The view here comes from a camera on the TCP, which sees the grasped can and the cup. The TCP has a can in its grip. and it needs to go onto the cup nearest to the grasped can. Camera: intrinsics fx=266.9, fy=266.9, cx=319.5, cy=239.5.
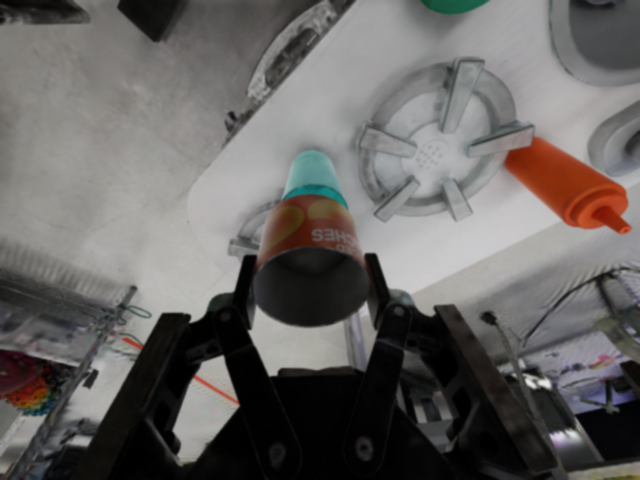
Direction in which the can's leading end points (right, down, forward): [-0.05, -0.60, 0.80]

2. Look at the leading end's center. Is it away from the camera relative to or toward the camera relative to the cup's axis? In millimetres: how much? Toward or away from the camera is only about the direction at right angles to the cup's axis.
Away, 12.9 mm

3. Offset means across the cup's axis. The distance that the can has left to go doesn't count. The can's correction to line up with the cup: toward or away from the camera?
Toward

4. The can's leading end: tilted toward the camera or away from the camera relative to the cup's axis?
Away

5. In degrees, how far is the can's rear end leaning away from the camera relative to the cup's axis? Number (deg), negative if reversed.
-3.8
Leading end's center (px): (309, 234)
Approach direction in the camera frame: [-0.04, -0.65, 0.76]
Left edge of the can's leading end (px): (264, 235)
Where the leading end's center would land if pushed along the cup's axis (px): (309, 229)
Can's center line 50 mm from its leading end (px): (311, 285)
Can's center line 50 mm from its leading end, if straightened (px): (310, 289)
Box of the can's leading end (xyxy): [264, 193, 355, 267]
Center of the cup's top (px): (313, 215)
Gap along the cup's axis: 4.8 mm
